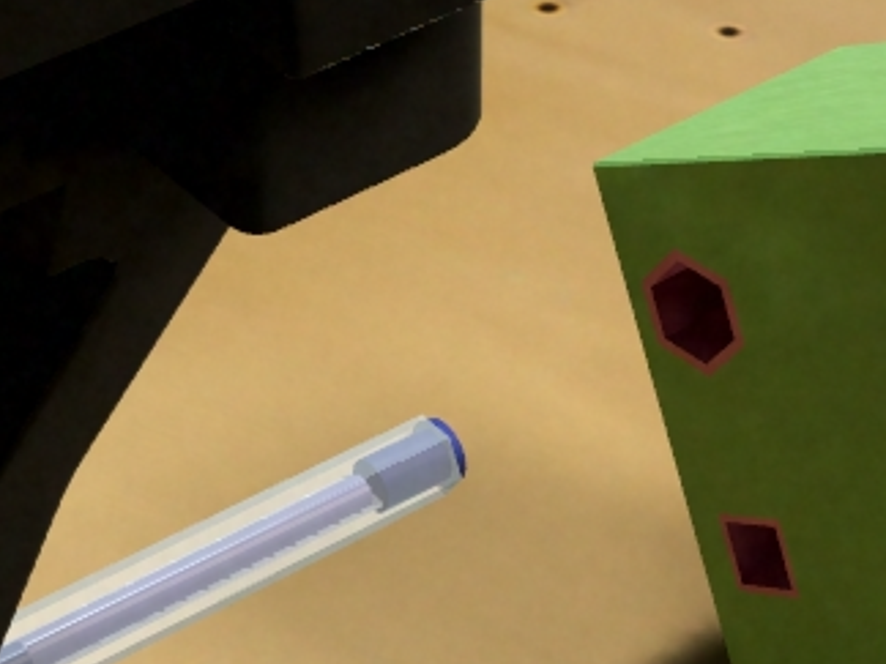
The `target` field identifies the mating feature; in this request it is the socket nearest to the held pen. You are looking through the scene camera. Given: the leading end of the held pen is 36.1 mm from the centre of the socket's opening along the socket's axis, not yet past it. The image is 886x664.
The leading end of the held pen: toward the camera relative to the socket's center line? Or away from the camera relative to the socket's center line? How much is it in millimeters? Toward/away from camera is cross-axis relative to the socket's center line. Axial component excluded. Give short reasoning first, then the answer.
Leading end at (445, 444), socket at (692, 312)
Gap along the axis ≈ 36.1 mm
Pushed straight in, it lands at (704, 305)
Its miss has a component of 14.7 px toward the camera
Scale that way ≈ 6.36 px/mm
Offset = 14.7 / 6.36 = 2.3 mm
Answer: Toward, 2.3 mm

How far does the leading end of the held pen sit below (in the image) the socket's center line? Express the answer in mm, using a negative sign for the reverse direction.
0.0

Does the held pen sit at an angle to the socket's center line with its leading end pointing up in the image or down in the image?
Down

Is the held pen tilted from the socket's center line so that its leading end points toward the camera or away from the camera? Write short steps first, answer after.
If it were straight, the held pen would be seen about 56° from end-on
It's seen about 60° from end-on
Its tail end leans 60 - 56 = 4° away from the camera, so its leading end points toward the camera
Answer: Toward

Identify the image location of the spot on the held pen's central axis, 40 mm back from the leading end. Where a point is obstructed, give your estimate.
(82, 624)

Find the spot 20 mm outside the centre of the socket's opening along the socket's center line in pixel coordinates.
(553, 386)

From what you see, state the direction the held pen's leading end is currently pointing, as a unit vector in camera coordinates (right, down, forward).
[0.77, -0.37, 0.52]

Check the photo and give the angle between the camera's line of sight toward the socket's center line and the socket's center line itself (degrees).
50 degrees

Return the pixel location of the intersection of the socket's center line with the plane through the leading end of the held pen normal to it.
(433, 451)
